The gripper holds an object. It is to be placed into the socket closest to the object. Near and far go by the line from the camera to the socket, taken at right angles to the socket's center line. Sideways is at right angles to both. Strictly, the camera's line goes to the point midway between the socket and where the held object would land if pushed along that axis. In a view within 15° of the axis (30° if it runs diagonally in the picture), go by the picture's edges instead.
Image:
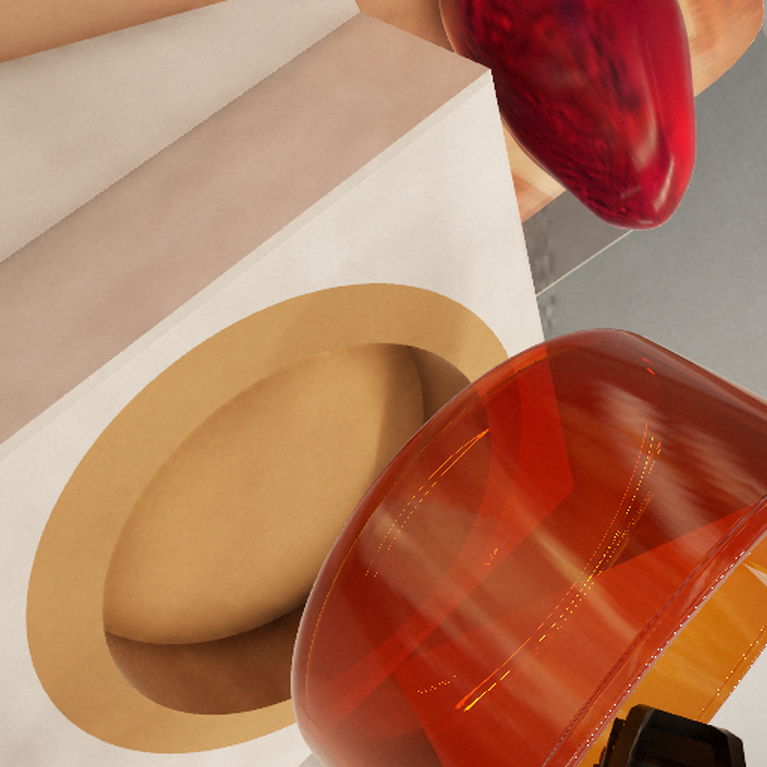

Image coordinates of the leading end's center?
(498, 556)
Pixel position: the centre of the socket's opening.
(335, 546)
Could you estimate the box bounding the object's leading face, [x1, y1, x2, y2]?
[284, 327, 649, 744]
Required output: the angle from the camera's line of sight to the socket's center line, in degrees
53°
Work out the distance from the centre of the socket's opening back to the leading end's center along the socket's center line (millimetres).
33.2 mm
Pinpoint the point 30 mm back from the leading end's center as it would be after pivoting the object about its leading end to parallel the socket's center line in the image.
(643, 674)
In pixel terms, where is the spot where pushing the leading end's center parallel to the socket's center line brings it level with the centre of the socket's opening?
(367, 450)
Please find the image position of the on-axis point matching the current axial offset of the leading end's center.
(452, 654)
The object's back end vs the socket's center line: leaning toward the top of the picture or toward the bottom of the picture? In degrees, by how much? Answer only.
0°
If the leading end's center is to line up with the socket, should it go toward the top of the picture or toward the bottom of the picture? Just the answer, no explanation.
down
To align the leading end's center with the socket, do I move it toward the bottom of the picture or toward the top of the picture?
down
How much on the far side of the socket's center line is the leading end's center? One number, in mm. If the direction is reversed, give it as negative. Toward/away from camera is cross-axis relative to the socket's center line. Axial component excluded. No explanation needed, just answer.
-11.8
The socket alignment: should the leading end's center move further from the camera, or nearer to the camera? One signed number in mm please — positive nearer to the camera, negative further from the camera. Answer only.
-11.8
